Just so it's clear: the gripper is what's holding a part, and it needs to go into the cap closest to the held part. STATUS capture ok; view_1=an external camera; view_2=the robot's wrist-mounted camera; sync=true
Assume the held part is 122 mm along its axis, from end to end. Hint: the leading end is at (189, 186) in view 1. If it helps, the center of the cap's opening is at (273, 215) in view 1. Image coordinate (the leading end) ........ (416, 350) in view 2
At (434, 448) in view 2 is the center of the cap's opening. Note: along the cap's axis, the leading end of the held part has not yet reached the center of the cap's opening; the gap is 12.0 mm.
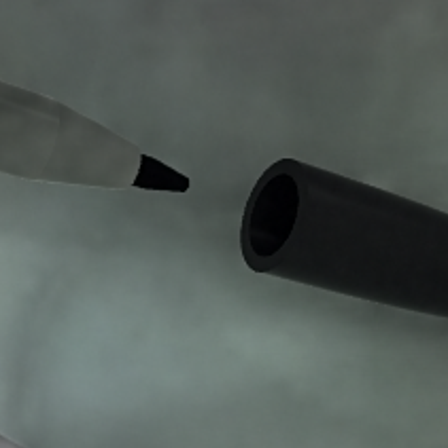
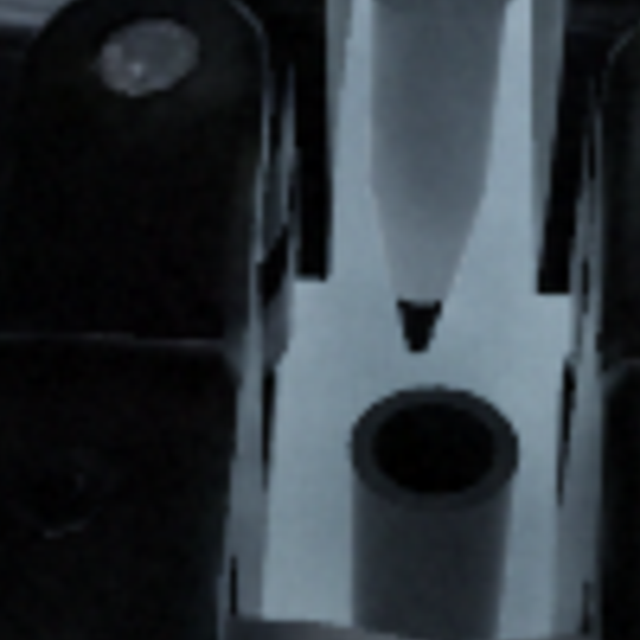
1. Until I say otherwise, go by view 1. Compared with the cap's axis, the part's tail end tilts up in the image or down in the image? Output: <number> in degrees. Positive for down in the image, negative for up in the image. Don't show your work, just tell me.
-0.5

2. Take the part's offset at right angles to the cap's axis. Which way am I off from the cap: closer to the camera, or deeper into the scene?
Closer to the camera.

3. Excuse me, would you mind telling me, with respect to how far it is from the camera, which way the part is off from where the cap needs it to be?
Too near the camera
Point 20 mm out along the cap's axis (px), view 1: (112, 166)
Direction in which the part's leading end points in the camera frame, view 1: [0.88, 0.21, 0.43]
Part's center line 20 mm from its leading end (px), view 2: (430, 143)
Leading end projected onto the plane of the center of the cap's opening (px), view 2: (412, 463)
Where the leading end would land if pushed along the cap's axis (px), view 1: (284, 215)

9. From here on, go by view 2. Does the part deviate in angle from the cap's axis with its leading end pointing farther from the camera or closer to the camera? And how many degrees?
0.0°
